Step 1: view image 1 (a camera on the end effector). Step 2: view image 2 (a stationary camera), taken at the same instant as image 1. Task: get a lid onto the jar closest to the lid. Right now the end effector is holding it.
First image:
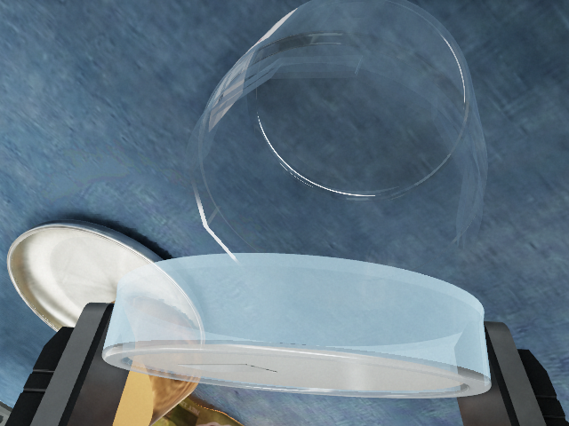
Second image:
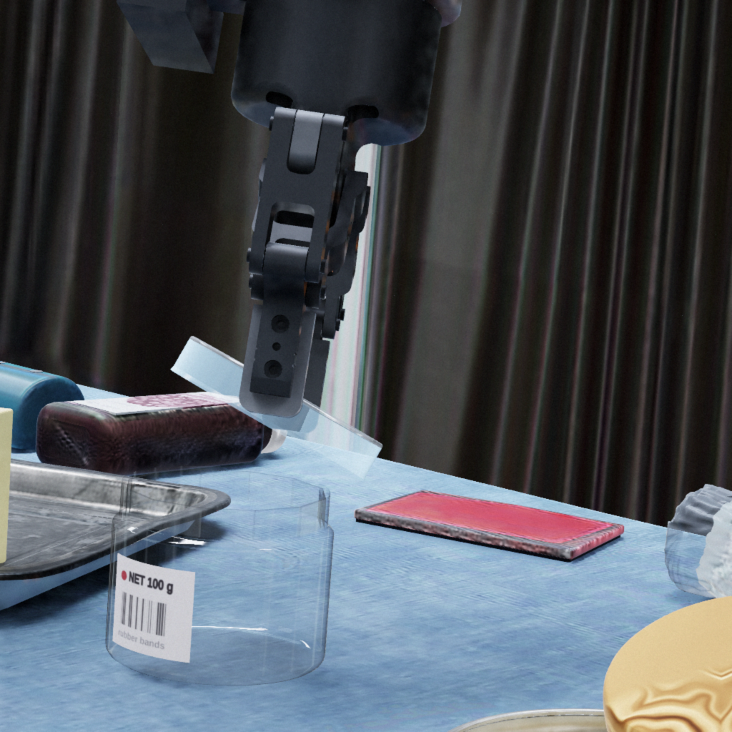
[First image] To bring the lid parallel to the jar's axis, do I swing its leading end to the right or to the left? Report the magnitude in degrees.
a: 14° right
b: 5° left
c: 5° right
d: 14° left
a
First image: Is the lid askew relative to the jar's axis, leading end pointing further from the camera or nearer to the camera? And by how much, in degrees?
24° nearer
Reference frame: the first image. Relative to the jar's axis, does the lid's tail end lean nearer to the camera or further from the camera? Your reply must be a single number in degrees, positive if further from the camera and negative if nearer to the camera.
24
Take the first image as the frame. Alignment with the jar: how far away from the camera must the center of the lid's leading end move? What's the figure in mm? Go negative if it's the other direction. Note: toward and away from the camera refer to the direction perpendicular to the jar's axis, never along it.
-13.7
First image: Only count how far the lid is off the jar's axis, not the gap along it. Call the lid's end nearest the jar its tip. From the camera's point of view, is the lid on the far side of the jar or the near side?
The far side
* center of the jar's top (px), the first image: (320, 209)
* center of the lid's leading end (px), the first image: (296, 315)
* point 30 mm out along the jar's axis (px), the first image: (293, 291)
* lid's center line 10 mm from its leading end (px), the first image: (293, 358)
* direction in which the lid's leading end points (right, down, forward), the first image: [0.07, -0.89, 0.44]
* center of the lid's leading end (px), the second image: (267, 424)
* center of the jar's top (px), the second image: (226, 488)
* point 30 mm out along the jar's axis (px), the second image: (231, 409)
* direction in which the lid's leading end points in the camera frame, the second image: [-0.50, 0.87, -0.04]
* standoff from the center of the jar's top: 25.3 mm
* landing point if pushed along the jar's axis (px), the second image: (263, 491)
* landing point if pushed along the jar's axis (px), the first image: (316, 247)
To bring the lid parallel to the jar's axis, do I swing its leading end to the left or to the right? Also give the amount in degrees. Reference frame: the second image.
26° right
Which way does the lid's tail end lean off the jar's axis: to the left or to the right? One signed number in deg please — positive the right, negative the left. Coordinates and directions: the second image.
26
